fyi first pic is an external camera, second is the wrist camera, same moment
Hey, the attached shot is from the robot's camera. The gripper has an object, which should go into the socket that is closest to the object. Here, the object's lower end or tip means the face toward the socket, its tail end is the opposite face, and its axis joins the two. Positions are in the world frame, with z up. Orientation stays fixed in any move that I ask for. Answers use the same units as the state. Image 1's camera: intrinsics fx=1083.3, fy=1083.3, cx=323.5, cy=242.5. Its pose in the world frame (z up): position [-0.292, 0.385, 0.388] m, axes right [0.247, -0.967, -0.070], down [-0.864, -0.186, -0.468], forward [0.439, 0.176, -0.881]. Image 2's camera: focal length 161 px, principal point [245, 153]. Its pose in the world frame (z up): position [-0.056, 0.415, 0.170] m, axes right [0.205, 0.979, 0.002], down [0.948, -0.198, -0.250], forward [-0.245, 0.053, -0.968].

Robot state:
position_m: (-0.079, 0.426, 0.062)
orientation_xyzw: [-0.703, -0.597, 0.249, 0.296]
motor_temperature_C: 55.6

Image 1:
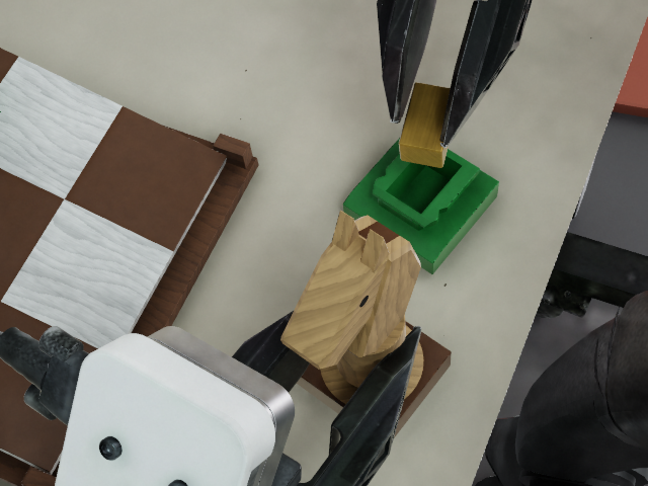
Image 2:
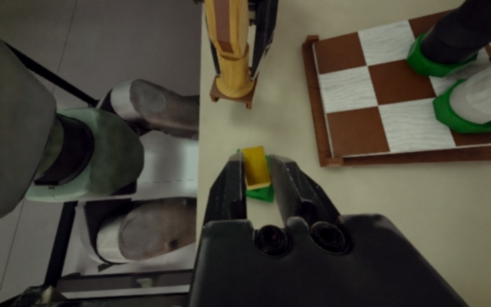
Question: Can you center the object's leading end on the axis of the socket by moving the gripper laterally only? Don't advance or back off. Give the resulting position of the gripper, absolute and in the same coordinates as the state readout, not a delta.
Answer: (-0.079, 0.428, 0.062)
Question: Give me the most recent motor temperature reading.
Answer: 55.6 C
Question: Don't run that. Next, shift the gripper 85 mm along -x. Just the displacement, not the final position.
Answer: (-0.085, 0.000, 0.000)
